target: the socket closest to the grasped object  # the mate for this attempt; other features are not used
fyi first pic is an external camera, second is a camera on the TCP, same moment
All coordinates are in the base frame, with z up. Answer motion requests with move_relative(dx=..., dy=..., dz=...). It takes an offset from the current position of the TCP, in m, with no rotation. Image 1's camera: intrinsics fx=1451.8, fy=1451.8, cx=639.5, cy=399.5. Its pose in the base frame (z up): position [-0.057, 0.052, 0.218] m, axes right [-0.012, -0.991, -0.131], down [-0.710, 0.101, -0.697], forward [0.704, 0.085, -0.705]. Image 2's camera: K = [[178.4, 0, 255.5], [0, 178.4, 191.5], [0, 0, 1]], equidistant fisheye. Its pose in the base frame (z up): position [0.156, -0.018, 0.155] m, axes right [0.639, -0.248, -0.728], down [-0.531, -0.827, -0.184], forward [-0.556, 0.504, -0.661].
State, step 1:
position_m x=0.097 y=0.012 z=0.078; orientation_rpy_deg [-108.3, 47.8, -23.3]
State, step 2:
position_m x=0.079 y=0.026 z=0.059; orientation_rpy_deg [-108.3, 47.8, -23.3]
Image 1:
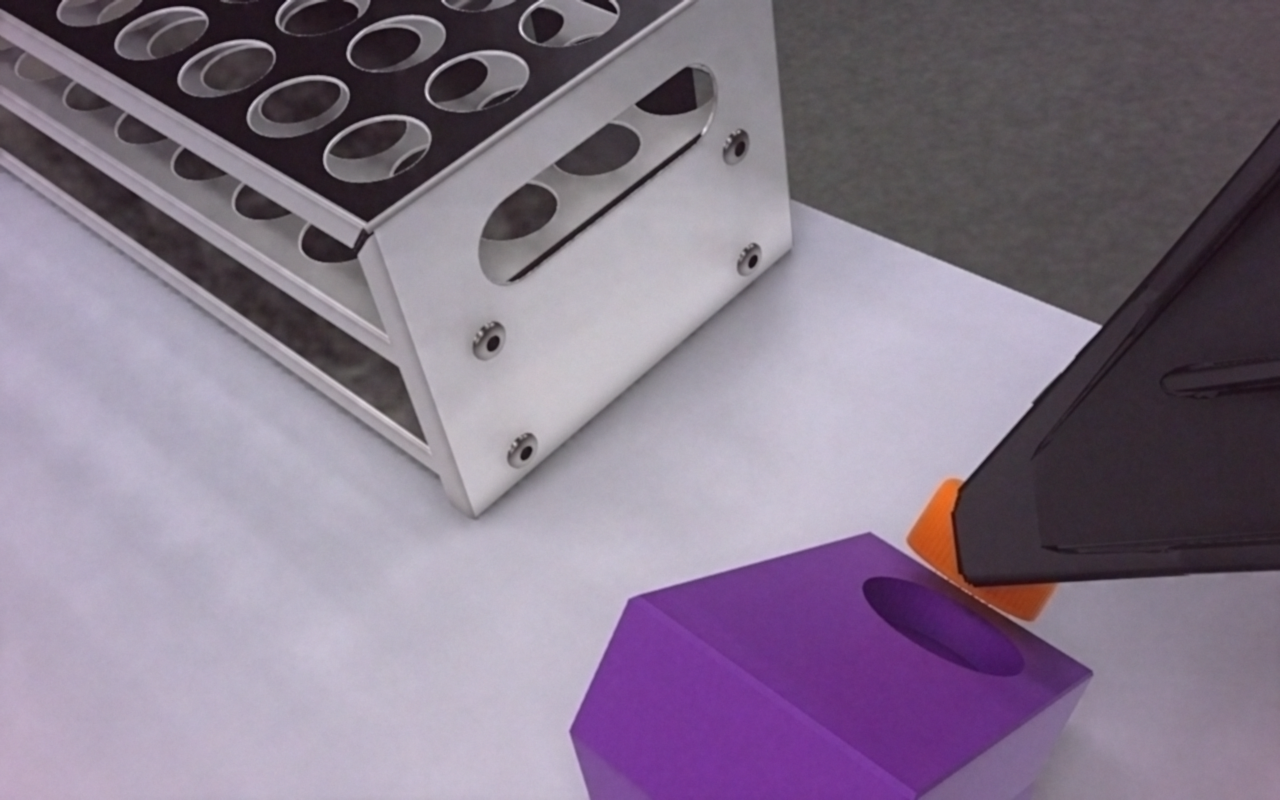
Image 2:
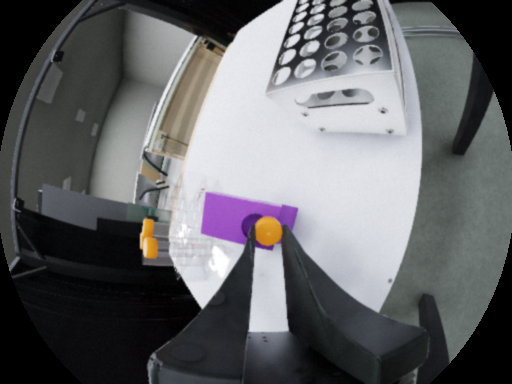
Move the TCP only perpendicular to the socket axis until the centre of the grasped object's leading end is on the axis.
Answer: move_relative(dx=-0.008, dy=0.003, dz=0.006)
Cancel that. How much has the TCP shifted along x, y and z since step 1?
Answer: x=-0.018 y=0.014 z=-0.019
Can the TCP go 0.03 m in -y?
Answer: move_relative(dx=0.000, dy=-0.030, dz=0.000)
